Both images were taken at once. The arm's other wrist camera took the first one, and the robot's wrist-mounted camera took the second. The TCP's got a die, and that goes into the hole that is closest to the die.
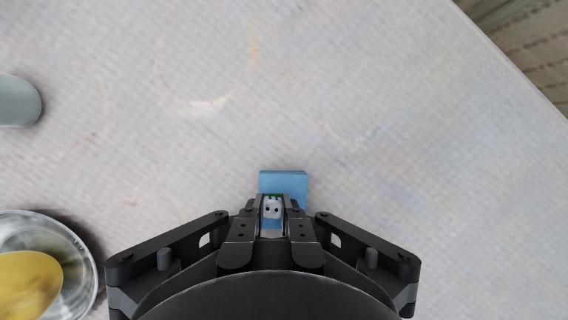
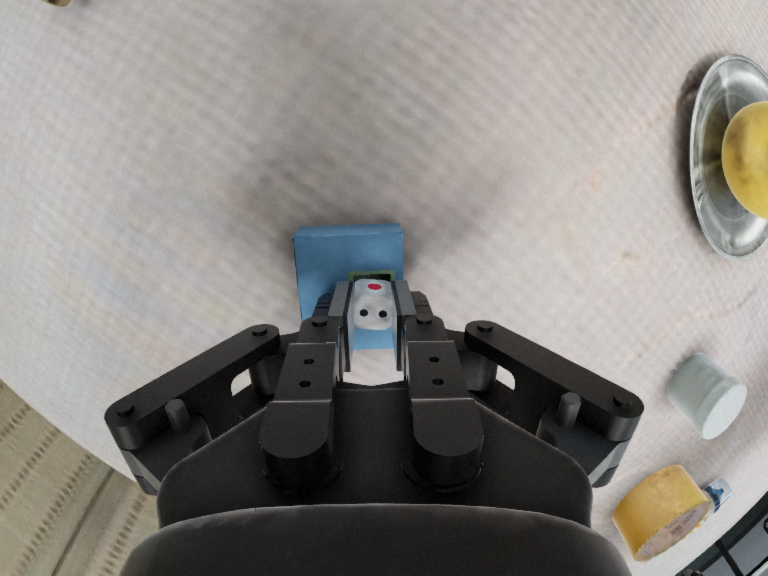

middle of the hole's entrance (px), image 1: (272, 203)
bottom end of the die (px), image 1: (272, 204)
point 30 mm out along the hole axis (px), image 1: (271, 217)
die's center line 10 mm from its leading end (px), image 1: (272, 207)
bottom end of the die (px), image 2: (372, 295)
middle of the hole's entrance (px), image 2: (372, 292)
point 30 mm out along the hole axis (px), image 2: (373, 323)
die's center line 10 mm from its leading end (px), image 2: (373, 306)
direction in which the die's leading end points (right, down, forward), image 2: [-0.04, -0.45, 0.89]
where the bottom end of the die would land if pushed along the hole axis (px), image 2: (372, 292)
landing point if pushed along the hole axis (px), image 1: (272, 203)
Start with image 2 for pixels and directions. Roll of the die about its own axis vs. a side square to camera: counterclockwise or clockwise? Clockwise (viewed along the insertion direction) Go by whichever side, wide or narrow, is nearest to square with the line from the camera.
clockwise
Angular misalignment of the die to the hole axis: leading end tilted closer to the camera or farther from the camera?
closer
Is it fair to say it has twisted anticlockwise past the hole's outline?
No
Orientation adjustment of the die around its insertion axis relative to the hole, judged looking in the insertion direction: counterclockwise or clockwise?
counterclockwise
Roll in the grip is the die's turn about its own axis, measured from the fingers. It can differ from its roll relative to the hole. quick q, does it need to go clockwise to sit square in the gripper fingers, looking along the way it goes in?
no
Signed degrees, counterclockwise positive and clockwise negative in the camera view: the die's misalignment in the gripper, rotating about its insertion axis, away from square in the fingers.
-6°
